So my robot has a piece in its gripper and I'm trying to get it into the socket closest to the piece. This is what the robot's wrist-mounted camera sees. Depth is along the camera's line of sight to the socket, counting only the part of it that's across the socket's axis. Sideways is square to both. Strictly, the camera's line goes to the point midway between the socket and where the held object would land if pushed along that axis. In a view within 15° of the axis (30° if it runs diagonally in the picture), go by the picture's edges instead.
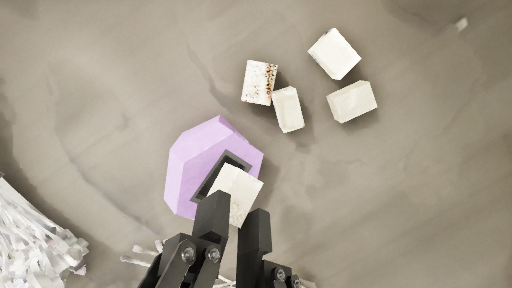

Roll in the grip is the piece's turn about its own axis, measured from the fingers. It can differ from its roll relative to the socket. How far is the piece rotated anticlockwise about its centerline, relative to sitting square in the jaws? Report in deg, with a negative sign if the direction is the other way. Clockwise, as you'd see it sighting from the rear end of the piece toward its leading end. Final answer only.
-1.2
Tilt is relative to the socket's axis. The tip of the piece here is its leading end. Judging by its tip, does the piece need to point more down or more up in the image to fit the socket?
up
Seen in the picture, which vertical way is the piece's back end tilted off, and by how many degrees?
Up, 8.2°
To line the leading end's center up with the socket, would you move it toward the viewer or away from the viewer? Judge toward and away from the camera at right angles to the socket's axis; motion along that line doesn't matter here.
away
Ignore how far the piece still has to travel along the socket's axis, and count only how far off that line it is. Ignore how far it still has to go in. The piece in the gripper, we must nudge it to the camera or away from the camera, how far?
Away from the camera, 11.9 mm.
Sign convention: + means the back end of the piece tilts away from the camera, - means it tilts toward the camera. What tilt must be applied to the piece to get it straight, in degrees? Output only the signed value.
+13.1
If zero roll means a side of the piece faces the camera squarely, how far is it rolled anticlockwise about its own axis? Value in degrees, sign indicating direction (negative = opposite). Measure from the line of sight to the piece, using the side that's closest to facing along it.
+2.2
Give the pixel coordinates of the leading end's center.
x=225, y=190
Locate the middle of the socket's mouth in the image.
x=223, y=182
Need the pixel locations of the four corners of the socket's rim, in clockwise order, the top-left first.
x=225, y=154, x=248, y=168, x=221, y=207, x=195, y=197
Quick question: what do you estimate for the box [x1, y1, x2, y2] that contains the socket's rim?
[195, 154, 248, 207]
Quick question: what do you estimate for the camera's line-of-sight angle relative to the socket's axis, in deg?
46.1 degrees
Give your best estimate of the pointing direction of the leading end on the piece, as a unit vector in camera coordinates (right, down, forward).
[-0.59, -0.15, 0.79]
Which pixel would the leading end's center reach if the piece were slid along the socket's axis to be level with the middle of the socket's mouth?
x=209, y=174
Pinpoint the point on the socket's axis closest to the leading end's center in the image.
x=239, y=197
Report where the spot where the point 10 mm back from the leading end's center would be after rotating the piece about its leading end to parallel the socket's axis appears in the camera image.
x=236, y=201
